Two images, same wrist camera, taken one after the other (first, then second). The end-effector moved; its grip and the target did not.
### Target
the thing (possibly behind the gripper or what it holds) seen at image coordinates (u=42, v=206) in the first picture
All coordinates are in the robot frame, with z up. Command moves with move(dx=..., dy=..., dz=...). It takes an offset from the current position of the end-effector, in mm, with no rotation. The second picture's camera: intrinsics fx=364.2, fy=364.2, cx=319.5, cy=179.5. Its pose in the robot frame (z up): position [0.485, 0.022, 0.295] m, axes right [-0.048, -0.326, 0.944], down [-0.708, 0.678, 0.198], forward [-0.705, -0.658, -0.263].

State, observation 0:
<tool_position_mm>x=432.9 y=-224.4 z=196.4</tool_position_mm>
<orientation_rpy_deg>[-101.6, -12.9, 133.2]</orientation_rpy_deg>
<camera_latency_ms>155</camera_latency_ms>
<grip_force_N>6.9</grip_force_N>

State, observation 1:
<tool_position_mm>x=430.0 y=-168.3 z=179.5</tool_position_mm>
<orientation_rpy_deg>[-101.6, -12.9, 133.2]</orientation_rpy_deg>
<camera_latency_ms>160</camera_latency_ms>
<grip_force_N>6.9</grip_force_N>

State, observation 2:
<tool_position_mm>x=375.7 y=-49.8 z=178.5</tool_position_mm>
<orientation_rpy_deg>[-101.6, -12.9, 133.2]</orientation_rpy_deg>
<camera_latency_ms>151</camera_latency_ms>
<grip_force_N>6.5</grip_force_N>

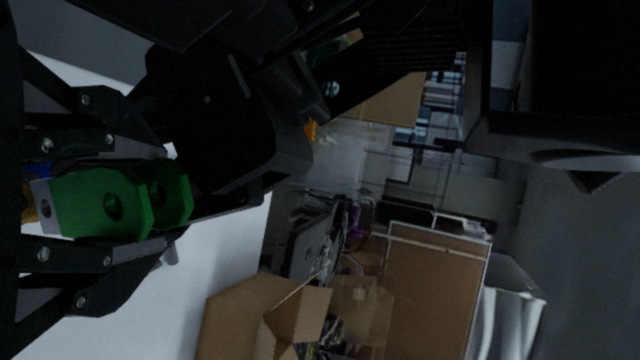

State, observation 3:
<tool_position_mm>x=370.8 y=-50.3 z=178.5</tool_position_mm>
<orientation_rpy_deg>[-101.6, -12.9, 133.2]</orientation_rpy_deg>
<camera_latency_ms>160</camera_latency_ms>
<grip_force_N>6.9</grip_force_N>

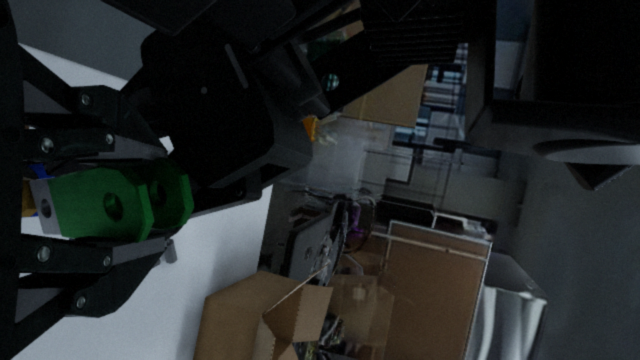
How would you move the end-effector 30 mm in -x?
move(dx=-30.0, dy=0.0, dz=0.0)
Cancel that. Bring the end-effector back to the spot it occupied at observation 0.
move(dx=62.1, dy=-174.1, dz=17.9)
